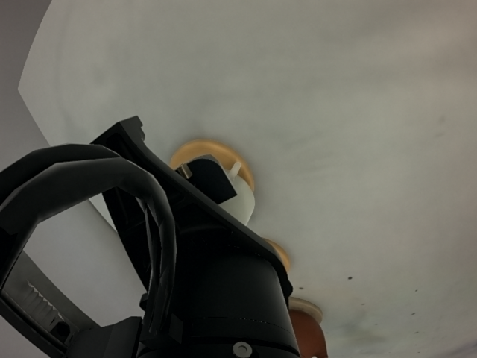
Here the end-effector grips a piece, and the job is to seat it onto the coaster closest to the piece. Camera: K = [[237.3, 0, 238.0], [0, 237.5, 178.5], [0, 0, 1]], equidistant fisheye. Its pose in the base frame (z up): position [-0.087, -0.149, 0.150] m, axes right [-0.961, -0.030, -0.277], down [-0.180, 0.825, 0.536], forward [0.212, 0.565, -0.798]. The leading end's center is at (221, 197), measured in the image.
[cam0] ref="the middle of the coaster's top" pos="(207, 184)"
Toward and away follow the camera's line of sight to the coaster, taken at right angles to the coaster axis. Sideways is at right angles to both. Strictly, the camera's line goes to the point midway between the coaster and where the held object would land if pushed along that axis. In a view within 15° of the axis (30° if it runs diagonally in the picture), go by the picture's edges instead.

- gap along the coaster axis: 3 mm
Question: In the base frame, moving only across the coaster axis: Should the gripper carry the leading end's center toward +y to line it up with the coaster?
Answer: no
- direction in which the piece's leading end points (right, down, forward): [0.28, -0.51, 0.82]
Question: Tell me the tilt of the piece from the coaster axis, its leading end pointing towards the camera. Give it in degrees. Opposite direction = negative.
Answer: -2
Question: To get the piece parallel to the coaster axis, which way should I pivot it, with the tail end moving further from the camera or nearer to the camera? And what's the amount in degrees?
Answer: 2 degrees further
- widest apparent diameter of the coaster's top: 89 px
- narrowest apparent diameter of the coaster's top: 67 px
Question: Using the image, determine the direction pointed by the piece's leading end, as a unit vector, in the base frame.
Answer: [0.00, 0.03, -1.00]
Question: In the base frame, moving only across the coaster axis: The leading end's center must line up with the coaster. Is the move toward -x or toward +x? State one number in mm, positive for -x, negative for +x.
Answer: -12
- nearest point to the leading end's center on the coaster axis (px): (206, 186)
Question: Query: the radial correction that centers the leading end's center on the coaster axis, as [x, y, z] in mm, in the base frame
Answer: [12.4, -7.6, 0.0]
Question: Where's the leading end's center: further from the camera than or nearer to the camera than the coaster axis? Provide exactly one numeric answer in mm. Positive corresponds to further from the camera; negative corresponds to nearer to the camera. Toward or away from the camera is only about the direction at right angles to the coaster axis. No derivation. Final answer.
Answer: 1
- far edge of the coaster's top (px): (193, 210)
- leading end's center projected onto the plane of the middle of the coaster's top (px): (222, 194)
